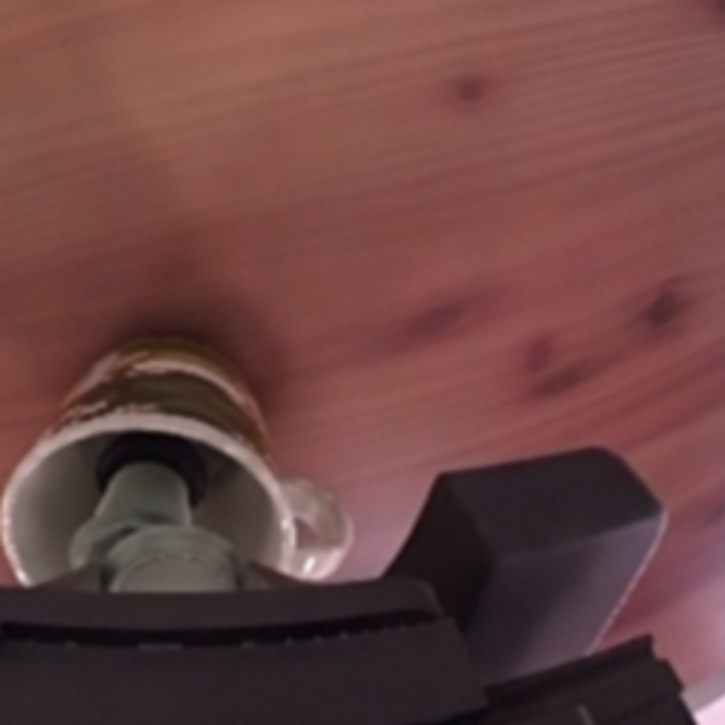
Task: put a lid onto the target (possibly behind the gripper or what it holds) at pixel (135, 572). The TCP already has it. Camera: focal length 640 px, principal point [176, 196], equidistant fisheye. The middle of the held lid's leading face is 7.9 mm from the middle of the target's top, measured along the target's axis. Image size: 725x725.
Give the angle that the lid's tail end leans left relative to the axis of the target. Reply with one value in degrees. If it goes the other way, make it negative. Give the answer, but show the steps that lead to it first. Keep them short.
Leading end at [173, 586]
10 mm back along its center line: [173, 608]
If it were straight, that would be at [171, 613]
The difference has a component of 2.1 px right
At about 4.38 px/mm, that's 2.1 / 4.38 = 0.5 mm
Its tail end leans asin(0.5 / 10) = 3° that way, so its leading end points left
Answer: -3
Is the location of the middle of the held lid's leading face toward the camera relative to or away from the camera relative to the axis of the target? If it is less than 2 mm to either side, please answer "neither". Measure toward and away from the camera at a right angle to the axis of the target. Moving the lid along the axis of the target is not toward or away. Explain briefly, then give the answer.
Leading end at [173, 586], target at [135, 572]
Gap along the axis ≈ 7.9 mm
Pushed straight on, it lands at [174, 566]
Its miss has a component of 10.6 px toward the camera
Scale that way ≈ 2.84 px/mm
Offset = 10.6 / 2.84 = 3.7 mm
Answer: Toward
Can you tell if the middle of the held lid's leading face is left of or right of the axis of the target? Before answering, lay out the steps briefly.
Leading end at [173, 586], target at [135, 572]
Gap along the axis ≈ 7.9 mm
Pushed straight on, it lands at [174, 566]
Its miss has a component of 38.7 px right
Scale that way ≈ 3.95 px/mm
Offset = 38.7 / 3.95 = 9.8 mm
Answer: Right
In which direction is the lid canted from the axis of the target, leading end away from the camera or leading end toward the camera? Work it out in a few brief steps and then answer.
Leading end at [173, 586]
10 mm back along its center line: [173, 608]
If it were straight, that would be at [171, 613]
The difference has a component of 4.9 px toward the camera
At about 2.95 px/mm, that's 4.9 / 2.95 = 1.7 mm
Its tail end leans asin(1.7 / 10) = 10° that way, so its leading end points away from the camera
Answer: Away
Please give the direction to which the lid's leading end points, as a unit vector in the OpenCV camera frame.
[-0.02, 0.05, 1.00]
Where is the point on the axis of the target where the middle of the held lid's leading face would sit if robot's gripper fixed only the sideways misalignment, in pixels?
[132, 592]
